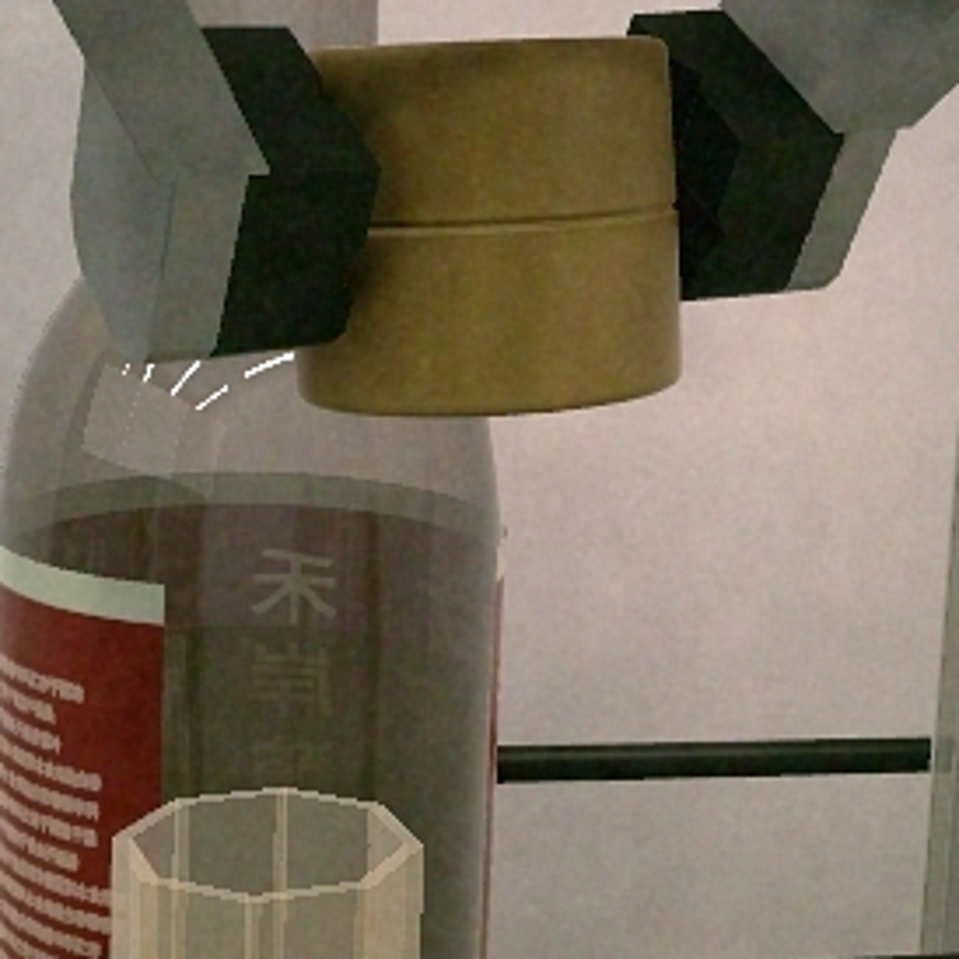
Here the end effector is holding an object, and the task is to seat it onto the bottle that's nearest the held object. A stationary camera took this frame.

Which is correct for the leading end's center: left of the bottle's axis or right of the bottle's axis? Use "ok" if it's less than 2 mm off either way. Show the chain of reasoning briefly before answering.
Leading end at [490, 388], bottle at [268, 841]
Gap along the axis ≈ 36.5 mm
Pushed straight on, it lands at [471, 842]
Its miss has a component of 202.7 px right
Scale that way ≈ 12.78 px/mm
Offset = 202.7 / 12.78 = 15.9 mm
So: Right

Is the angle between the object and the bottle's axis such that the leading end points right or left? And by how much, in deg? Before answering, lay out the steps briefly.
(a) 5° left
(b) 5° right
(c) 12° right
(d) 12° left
Leading end at [490, 388]
20 mm back along its center line: [477, 125]
If it were straight, that would be at [501, 125]
The difference has a component of 23.3 px left
At about 13.37 px/mm, that's 23.3 / 13.37 = 1.7 mm
Its top leans asin(1.7 / 20) = 5° that way, so its leading end points right
So: b

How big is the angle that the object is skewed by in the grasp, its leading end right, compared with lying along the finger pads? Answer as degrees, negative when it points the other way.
0

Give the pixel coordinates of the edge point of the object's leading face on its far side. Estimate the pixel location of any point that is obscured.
[482, 363]

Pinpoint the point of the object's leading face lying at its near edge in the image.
[499, 418]

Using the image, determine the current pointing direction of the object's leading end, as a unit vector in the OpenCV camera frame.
[0.04, 0.99, 0.15]

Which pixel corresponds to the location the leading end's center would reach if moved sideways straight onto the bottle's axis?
[280, 381]
